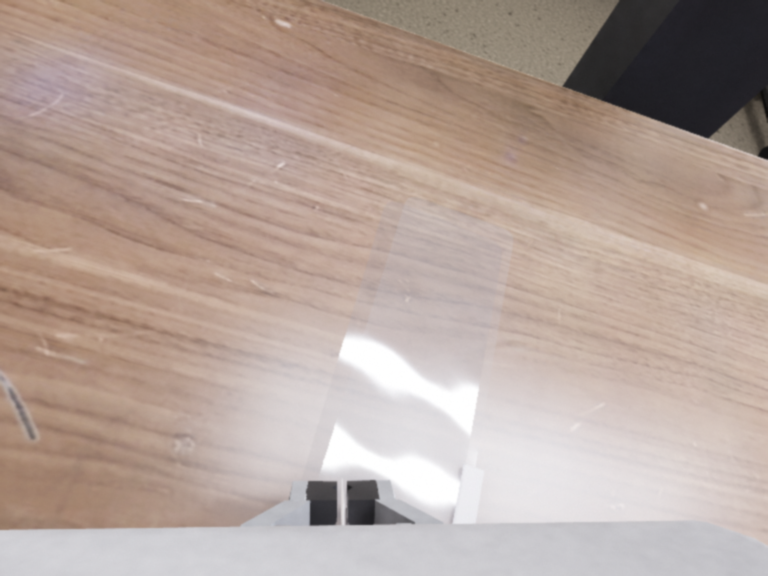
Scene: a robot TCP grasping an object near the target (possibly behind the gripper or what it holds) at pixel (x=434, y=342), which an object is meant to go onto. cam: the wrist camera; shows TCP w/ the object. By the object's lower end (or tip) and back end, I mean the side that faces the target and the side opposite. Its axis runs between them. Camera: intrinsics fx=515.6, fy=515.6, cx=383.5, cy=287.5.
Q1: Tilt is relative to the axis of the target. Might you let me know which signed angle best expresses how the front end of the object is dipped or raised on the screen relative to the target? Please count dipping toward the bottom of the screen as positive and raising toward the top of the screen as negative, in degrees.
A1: -5.5°
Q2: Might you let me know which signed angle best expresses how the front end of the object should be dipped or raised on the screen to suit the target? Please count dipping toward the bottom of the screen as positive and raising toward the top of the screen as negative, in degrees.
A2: +5.5°
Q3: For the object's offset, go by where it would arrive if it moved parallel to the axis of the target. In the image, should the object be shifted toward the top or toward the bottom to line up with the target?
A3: Toward the top
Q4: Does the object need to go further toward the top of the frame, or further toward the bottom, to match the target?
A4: Further toward the top
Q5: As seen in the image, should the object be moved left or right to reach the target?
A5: Right
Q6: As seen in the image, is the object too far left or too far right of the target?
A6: Too far left
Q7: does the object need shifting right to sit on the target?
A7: yes
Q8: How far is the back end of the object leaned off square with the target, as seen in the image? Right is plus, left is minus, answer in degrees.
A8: 4.6°
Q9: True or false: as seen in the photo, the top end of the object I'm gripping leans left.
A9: False
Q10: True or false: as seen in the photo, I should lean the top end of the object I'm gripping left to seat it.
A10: True
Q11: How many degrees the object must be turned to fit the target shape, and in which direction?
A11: 1.8° clockwise
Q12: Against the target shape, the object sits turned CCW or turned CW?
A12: CCW
